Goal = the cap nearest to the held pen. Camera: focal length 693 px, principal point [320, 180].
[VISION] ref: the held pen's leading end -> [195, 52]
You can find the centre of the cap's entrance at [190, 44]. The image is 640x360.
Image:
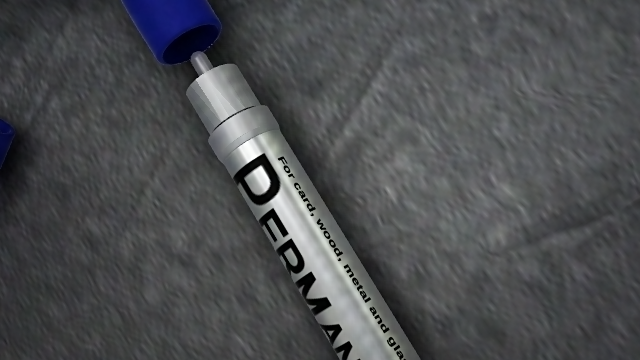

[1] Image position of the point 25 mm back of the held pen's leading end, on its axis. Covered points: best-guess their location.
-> [251, 146]
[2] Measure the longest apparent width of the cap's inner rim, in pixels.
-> 63
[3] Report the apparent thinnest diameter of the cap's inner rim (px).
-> 25
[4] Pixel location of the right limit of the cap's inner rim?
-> [218, 28]
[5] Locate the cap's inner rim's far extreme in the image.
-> [197, 54]
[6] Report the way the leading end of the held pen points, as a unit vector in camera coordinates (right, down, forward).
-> [-0.52, -0.84, 0.16]
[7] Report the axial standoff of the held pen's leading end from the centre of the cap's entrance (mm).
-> 2.8
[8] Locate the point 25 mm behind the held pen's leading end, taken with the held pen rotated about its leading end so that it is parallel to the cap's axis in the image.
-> [252, 146]
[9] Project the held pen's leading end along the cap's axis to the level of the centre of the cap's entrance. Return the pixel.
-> [188, 42]
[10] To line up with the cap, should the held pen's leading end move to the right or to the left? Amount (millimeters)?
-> 0.2 mm right
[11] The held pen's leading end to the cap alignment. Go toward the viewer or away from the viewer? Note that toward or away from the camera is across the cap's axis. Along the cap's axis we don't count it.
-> away
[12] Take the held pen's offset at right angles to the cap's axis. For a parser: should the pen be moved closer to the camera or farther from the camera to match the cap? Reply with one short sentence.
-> It should be moved farther from the camera.
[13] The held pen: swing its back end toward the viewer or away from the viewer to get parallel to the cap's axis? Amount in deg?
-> 1° away
